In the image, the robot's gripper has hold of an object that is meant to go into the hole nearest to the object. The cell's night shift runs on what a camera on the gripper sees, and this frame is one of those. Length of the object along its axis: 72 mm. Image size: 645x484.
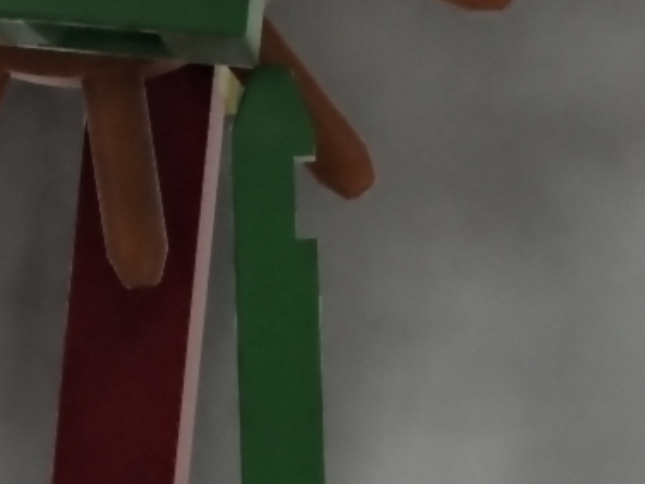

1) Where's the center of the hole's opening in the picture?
(103, 39)

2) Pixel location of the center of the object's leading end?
(271, 66)

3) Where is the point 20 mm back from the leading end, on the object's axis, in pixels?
(281, 398)

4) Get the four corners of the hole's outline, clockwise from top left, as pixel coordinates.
(37, 24), (148, 34), (163, 53), (62, 43)

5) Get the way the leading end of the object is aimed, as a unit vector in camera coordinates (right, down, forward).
[-0.03, -1.00, -0.04]

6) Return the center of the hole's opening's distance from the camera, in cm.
5.9 cm

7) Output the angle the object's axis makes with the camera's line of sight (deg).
80 degrees

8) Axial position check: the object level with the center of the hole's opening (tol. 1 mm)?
Yes

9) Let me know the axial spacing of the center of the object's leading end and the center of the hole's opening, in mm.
0 mm

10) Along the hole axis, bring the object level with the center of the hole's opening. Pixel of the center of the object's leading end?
(271, 61)

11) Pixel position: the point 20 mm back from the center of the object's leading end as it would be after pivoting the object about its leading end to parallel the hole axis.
(240, 396)

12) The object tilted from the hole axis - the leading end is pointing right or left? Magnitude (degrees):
Left, 7 degrees

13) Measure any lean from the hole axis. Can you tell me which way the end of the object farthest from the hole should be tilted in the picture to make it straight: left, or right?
Left

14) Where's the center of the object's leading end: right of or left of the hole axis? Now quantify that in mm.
Right, 10 mm

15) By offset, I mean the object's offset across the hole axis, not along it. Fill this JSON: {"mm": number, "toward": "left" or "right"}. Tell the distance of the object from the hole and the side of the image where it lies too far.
{"mm": 10, "toward": "right"}

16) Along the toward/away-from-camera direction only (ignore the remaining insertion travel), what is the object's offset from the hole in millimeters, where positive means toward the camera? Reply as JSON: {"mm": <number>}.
{"mm": -1}

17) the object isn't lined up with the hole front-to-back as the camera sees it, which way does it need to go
forward, toward the camera
